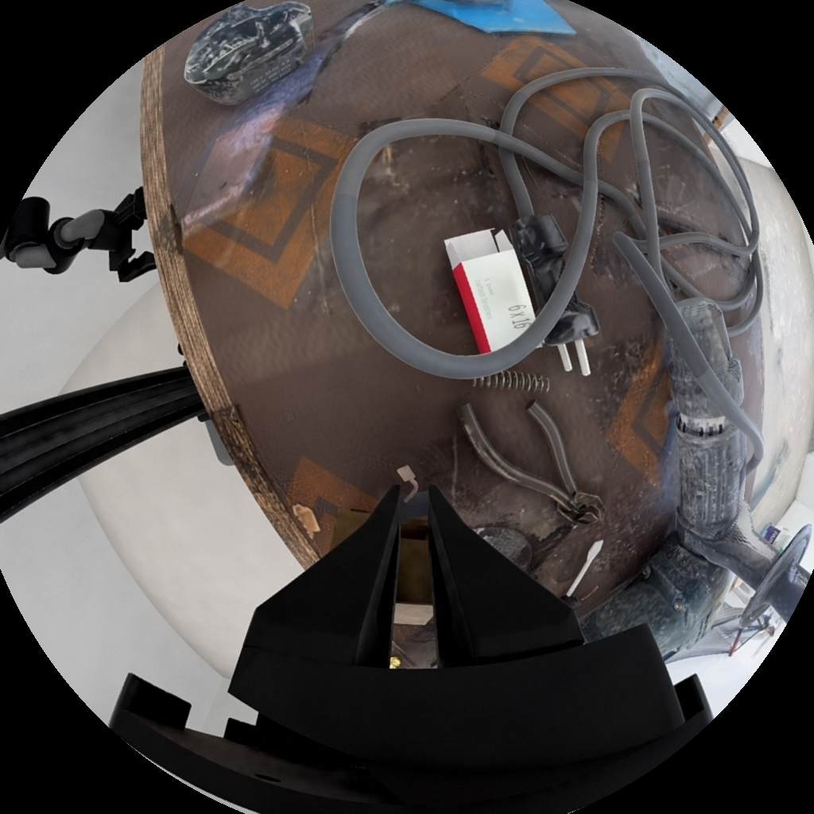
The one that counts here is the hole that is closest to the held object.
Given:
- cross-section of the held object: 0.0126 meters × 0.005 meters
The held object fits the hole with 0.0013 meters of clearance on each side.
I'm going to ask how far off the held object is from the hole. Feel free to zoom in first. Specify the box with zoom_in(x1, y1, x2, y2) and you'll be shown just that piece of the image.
zoom_in(350, 450, 480, 580)
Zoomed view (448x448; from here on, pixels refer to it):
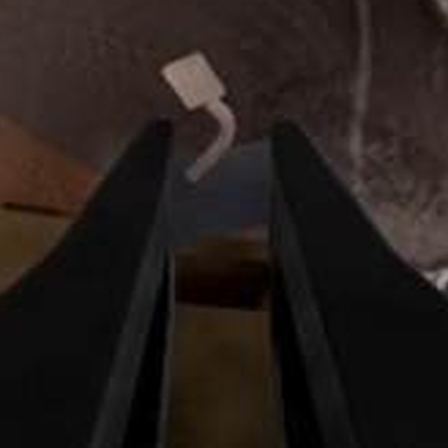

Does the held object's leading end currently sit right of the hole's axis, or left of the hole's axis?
Left

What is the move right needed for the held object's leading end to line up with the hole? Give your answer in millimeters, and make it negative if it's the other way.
2

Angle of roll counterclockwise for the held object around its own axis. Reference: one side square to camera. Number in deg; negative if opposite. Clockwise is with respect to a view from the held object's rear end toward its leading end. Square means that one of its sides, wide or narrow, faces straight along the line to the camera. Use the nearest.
10

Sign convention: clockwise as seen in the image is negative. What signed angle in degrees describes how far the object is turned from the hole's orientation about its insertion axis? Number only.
14

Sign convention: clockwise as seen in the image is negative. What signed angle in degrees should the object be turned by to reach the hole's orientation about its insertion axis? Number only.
-14

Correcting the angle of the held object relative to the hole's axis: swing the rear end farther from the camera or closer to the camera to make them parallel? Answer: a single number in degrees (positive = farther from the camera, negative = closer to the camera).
6

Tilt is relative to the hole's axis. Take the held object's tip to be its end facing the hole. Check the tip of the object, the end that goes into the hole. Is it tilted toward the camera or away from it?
Away from it

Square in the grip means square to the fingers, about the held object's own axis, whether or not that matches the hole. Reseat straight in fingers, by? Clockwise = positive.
+12°

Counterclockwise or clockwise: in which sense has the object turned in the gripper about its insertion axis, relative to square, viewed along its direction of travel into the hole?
Counterclockwise

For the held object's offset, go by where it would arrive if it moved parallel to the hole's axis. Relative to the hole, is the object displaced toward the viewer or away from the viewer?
Toward the viewer

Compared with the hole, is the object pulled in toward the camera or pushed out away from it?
Pulled in

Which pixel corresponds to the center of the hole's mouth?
(217, 281)

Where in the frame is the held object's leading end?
(221, 216)

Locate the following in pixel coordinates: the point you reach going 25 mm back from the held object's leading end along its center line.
(215, 83)

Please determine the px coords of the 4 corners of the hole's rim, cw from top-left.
(158, 250), (276, 262), (276, 312), (155, 301)

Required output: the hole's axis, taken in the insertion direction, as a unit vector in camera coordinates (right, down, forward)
[-0.14, 0.80, 0.58]

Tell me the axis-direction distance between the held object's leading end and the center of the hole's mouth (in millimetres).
15 mm

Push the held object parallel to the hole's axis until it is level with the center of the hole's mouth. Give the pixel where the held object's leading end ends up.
(203, 282)

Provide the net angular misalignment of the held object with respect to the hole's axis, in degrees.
11°
